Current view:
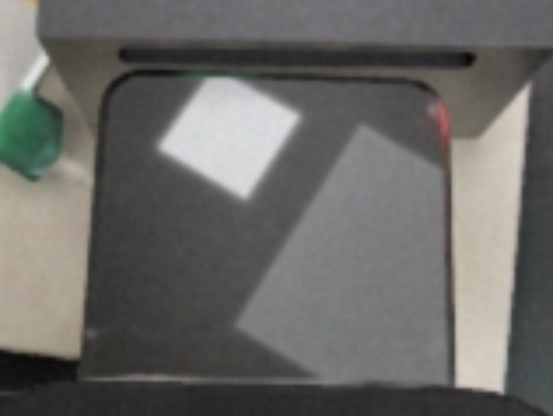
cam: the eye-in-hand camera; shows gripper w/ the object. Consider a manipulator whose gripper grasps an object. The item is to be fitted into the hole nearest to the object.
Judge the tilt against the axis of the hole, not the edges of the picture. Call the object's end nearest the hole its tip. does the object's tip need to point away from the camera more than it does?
no
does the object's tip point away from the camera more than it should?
yes
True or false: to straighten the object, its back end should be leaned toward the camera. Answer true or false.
false
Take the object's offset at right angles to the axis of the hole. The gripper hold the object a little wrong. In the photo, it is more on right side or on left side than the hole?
Left side
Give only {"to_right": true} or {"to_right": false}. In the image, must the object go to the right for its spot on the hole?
{"to_right": true}
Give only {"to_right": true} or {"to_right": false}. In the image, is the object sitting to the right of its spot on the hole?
{"to_right": false}
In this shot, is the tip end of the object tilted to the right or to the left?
It's tilted to the right.
